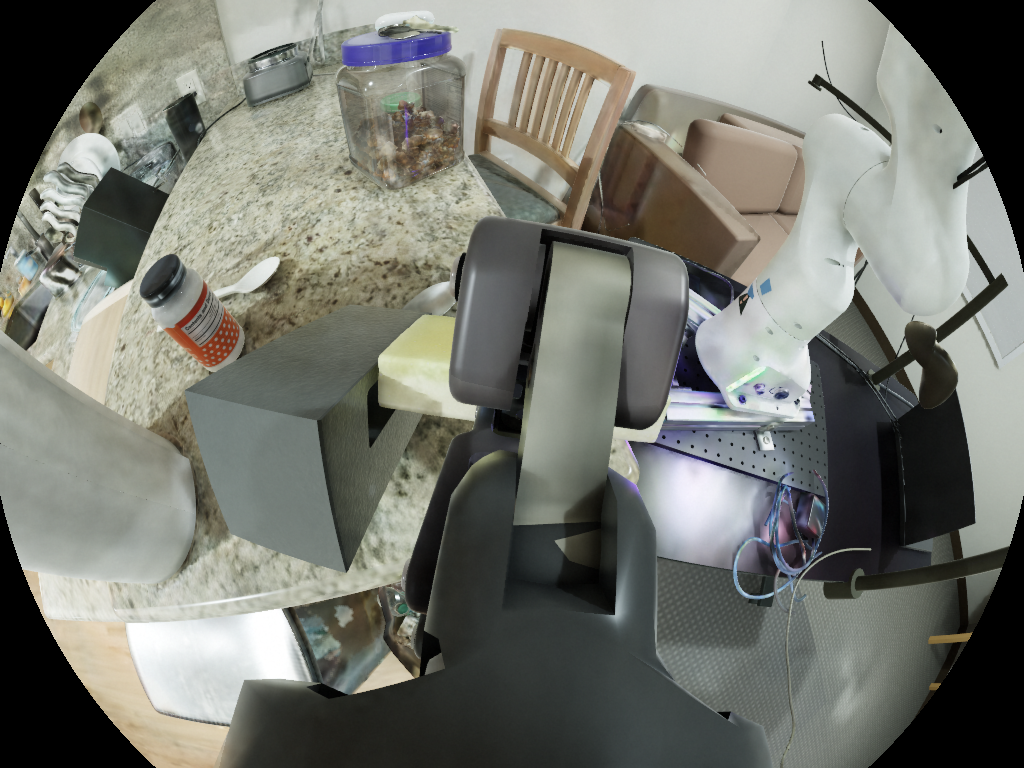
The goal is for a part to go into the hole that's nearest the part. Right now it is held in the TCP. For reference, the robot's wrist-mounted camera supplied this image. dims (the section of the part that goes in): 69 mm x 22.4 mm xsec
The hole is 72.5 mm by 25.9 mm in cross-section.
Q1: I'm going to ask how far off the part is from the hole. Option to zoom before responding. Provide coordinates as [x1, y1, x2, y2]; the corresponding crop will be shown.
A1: [230, 260, 520, 550]
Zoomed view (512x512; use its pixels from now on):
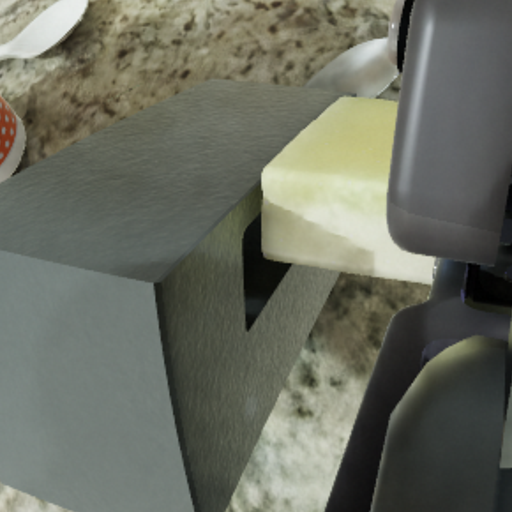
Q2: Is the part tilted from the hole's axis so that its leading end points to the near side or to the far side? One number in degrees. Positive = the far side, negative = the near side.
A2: 0.1
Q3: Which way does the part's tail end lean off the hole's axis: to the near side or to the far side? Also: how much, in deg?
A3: near side, 0.1°
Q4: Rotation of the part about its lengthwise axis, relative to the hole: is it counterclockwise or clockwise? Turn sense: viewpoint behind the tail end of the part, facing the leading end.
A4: counterclockwise
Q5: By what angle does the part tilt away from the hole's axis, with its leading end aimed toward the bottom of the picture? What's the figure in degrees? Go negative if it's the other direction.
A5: 0.0
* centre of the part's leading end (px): [302, 163]
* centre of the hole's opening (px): [292, 221]
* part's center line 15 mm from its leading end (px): [357, 170]
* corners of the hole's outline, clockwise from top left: [329, 139], [325, 215], [246, 334], [241, 231]
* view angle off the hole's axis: 74.1°
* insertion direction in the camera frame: [-0.99, -0.14, -0.04]
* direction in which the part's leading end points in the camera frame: [-0.99, -0.14, -0.04]
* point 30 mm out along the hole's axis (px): [401, 237]
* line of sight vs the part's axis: 74.1°
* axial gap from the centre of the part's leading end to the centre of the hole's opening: 1 mm
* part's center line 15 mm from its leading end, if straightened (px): [357, 170]
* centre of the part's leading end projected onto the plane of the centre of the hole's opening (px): [298, 163]
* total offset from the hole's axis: 16 mm
